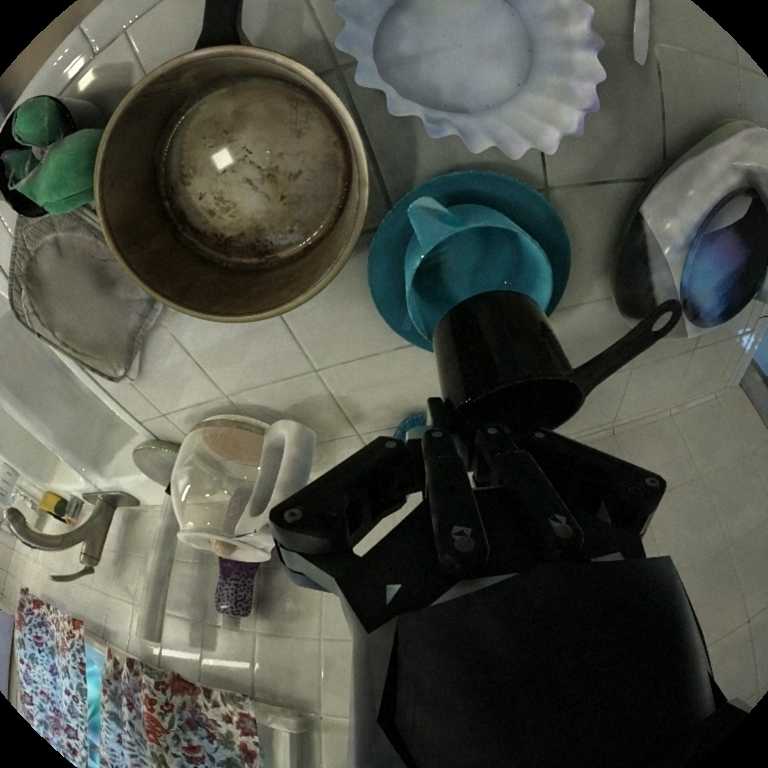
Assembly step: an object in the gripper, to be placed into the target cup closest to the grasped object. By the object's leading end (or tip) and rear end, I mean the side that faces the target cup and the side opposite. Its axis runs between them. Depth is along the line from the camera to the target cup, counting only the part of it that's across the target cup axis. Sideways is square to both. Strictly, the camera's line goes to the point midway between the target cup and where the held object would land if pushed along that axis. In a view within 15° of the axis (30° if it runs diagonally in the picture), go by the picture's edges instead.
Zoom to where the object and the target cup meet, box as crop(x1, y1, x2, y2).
crop(320, 170, 630, 480)
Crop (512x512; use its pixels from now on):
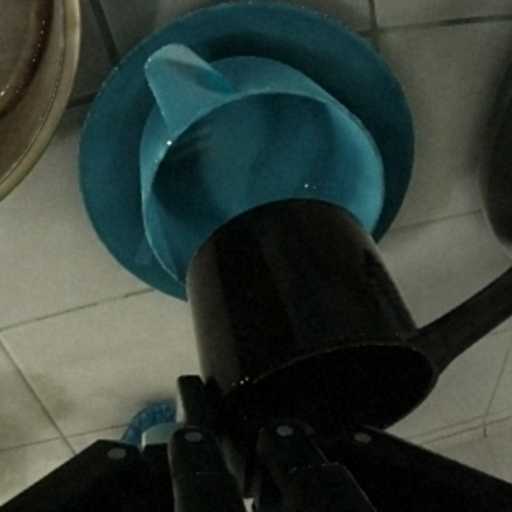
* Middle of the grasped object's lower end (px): x=278, y=265
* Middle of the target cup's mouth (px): x=270, y=208
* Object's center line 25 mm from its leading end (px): x=297, y=319
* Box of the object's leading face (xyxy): [187, 194, 364, 321]
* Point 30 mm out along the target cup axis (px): x=292, y=257
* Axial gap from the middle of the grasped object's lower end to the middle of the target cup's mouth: 14.3 mm
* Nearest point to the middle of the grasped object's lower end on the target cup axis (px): x=280, y=230
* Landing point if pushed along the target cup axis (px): x=268, y=242
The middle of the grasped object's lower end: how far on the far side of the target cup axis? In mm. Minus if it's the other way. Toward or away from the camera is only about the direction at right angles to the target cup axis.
14.6
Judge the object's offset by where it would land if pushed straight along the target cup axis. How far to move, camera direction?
14.6 mm toward the camera.
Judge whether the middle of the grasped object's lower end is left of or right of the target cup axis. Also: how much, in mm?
5.8 mm left
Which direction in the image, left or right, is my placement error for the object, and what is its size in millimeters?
Left, 5.8 mm
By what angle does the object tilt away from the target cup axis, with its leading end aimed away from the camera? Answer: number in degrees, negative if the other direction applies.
-10
